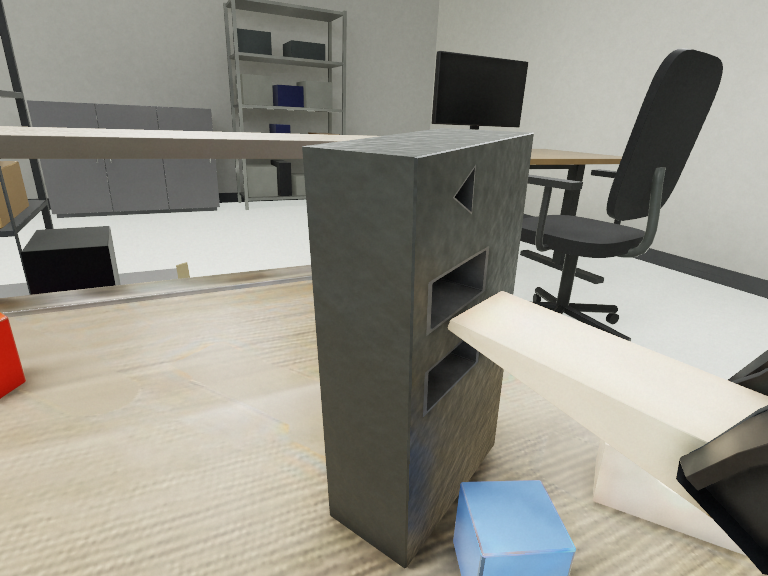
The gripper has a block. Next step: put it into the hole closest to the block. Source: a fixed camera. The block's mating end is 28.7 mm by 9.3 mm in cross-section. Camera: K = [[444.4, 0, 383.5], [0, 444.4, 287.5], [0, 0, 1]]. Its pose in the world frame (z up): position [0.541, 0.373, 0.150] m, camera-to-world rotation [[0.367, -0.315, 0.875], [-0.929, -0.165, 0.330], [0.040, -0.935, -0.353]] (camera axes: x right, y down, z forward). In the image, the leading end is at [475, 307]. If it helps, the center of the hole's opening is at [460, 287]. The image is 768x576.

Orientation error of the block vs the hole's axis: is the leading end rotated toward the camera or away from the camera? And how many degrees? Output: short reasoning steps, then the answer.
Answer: If it were straight, the block would be seen about 69° from end-on
It's seen about 66° from end-on
Its rear end leans 69 - 66 = 3° toward the camera, so its leading end points away from the camera
So: Away, 3°
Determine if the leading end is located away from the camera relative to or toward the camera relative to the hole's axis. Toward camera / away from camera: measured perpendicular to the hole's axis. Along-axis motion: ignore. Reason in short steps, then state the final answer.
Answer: Leading end at [475, 307], hole at [460, 287]
Gap along the axis ≈ 5.1 mm
Pushed straight in, it lands at [460, 303]
Its miss has a component of 4.5 px away from the camera
Scale that way ≈ 1.3 px/mm
Offset = 4.5 / 1.3 = 3.5 mm
So: Away
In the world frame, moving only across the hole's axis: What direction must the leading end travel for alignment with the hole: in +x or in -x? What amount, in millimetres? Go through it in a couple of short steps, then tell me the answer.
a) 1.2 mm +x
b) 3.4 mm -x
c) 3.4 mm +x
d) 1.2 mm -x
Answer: Move down in the image ≈ -4.9 mm, along [-0.38, 0.10, -0.92]
Move away from the camera ≈ -3.4 mm, along [0.89, -0.24, -0.39]
x: -4.9 × -0.38 + -3.4 × 0.89 = -1.2 mm
So: d
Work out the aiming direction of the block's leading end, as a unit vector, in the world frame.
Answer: [0.37, 0.91, 0.16]
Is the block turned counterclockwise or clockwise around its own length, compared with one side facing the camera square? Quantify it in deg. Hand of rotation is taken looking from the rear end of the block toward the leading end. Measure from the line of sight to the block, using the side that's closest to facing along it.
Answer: Counterclockwise, 32°
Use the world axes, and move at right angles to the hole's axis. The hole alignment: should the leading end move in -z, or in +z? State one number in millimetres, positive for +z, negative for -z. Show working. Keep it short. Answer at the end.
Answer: Move down in the image ≈ -4.9 mm, along [-0.38, 0.10, -0.92]
Move away from the camera ≈ -3.4 mm, along [0.89, -0.24, -0.39]
z: -4.9 × -0.92 + -3.4 × -0.39 = 5.8 mm
So: 5.8
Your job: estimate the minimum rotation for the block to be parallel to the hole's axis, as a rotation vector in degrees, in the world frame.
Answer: [-9, 2, 7]
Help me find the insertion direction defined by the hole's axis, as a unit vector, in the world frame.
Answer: [0.26, 0.97, 0.00]
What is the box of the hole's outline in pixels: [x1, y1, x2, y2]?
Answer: [430, 249, 486, 330]
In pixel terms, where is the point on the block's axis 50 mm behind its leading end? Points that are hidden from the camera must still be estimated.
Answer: [643, 397]
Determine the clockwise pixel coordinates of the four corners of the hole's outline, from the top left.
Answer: [432, 282], [486, 249], [482, 290], [430, 330]
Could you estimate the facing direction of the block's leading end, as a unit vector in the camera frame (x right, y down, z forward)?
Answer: [-0.71, -0.41, 0.57]
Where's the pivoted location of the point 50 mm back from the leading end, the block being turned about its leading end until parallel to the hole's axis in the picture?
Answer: [659, 361]
